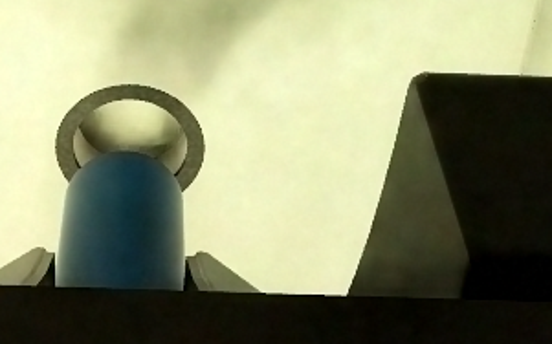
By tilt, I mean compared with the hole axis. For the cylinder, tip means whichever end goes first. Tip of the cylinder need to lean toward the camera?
Yes

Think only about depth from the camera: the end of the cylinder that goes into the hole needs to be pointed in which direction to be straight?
Toward the camera

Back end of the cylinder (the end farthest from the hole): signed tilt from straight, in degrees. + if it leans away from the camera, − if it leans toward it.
-8°

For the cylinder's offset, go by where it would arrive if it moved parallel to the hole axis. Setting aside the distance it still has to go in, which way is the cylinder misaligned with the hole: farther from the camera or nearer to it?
Nearer

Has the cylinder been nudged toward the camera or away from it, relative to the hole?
Toward it
